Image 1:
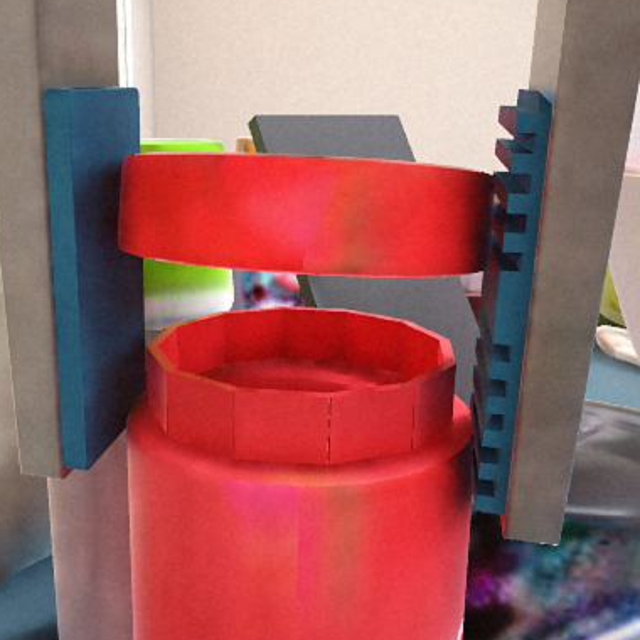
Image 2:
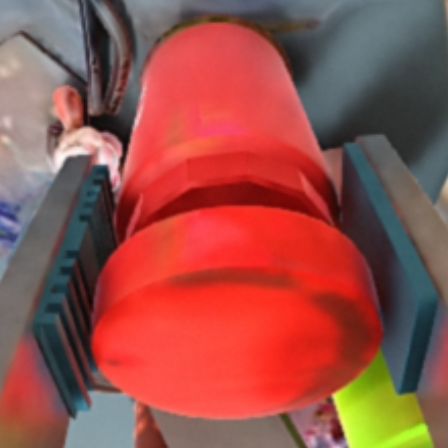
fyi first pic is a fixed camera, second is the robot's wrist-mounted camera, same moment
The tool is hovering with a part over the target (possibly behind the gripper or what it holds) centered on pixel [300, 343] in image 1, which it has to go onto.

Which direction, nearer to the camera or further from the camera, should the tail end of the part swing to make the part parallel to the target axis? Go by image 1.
nearer
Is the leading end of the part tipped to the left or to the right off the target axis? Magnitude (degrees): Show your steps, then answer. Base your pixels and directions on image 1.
Leading end at [301, 258]
10 mm back along its center line: [305, 181]
If it were straight, that would be at [302, 181]
The difference has a component of 3.0 px to the right
At about 7.79 px/mm, that's 3.0 / 7.79 = 0.4 mm
Its tail end leans asin(0.4 / 10) = 2° that way, so its leading end points to the left
Answer: left, 2°
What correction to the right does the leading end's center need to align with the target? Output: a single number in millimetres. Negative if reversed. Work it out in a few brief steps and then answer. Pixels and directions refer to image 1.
Leading end at [301, 258], target at [300, 343]
Gap along the axis ≈ 12.0 mm
Pushed straight on, it lands at [299, 346]
Its miss has a component of 1.1 px to the left
Scale that way ≈ 7.41 px/mm
Offset = 1.1 / 7.41 = 0.1 mm
Answer: 0.1
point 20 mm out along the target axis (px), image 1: [303, 196]
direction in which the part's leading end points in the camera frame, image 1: [-0.05, 0.99, 0.11]
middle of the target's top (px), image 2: [231, 264]
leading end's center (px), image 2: [234, 302]
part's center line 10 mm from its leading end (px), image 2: [238, 350]
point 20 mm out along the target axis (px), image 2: [239, 343]
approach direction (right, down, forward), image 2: [-0.08, -0.42, 0.91]
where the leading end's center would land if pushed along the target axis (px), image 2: [230, 257]
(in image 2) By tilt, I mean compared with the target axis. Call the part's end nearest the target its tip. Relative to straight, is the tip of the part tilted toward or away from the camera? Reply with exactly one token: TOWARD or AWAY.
TOWARD
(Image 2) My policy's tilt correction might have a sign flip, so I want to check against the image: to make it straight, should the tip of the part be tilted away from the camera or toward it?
The tip should be tilted away from the camera.
